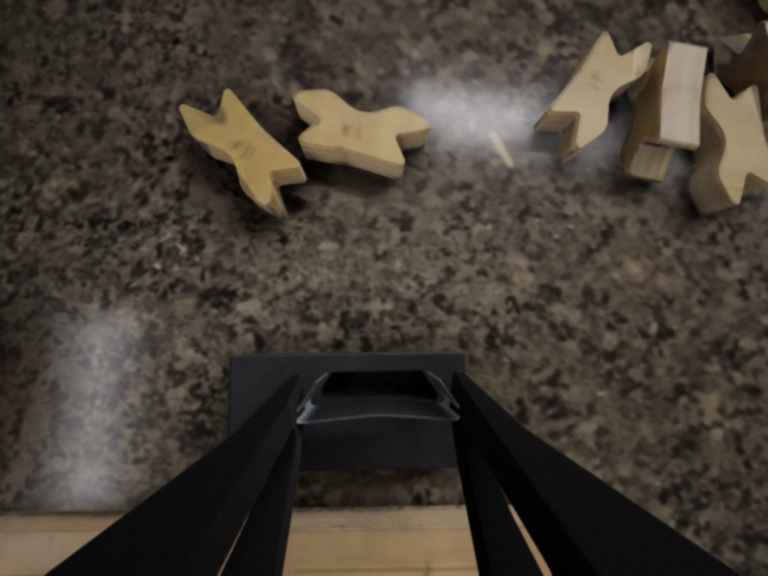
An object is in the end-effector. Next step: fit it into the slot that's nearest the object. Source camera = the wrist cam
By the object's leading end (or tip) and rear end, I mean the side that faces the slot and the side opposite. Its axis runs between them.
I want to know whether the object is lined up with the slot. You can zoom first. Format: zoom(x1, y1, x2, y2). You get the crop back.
zoom(250, 270, 470, 490)
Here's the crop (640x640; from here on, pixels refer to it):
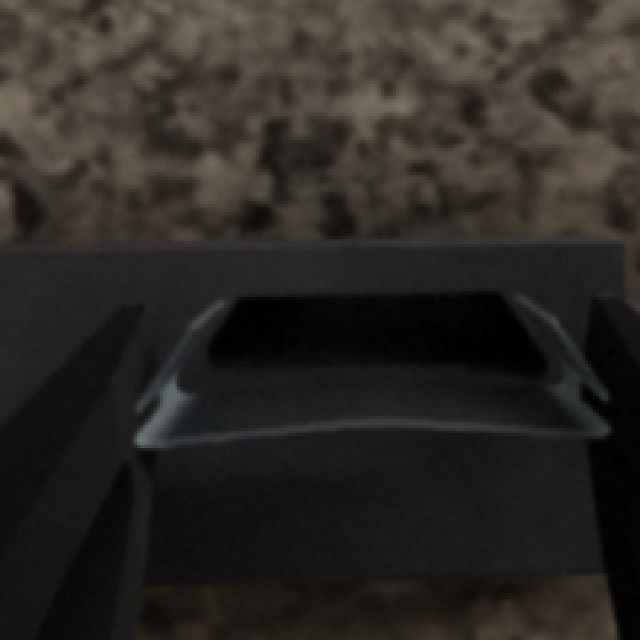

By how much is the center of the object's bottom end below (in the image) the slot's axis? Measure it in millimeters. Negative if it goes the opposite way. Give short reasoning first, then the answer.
Leading end at (371, 346), slot at (370, 339)
Gap along the axis ≈ 19.6 mm
Pushed straight in, it lands at (369, 320)
Its miss has a component of 19.1 px up in the image
Scale that way ≈ 7.61 px/mm
Offset = 19.1 / 7.61 = 2.5 mm
Answer: -2.5

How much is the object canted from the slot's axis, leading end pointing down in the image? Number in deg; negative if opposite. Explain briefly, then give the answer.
Leading end at (371, 346)
20 mm back along its center line: (373, 376)
If it were straight, that would be at (373, 382)
The difference has a component of 5.4 px up in the image
At about 10.51 px/mm, that's 5.4 / 10.51 = 0.5 mm
Its rear end leans asin(0.5 / 20) = 1° that way, so its leading end points down in the image
Answer: 1
